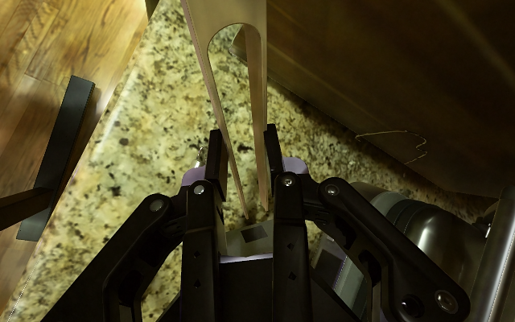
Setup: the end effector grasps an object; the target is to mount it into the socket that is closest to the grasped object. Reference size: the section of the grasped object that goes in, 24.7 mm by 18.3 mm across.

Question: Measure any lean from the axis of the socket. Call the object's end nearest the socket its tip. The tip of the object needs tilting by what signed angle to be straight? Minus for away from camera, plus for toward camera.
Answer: +33°
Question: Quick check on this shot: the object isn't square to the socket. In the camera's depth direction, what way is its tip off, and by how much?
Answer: Away from the camera, 33°
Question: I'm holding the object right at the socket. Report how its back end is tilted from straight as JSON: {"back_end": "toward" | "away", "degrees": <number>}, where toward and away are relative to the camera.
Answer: {"back_end": "toward", "degrees": 33}
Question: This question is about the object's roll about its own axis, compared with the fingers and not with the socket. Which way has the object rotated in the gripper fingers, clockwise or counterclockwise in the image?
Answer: Counterclockwise
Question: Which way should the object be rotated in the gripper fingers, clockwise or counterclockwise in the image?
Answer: Clockwise
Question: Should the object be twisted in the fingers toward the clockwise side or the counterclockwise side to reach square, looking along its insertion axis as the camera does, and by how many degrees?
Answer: the clockwise side, 18 degrees
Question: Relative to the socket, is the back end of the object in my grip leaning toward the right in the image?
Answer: No
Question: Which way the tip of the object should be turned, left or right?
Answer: It should be turned to the left.
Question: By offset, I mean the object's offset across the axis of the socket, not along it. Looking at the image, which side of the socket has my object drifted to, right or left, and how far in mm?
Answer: Right, 2.0 mm
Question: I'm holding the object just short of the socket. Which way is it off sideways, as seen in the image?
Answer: Right.
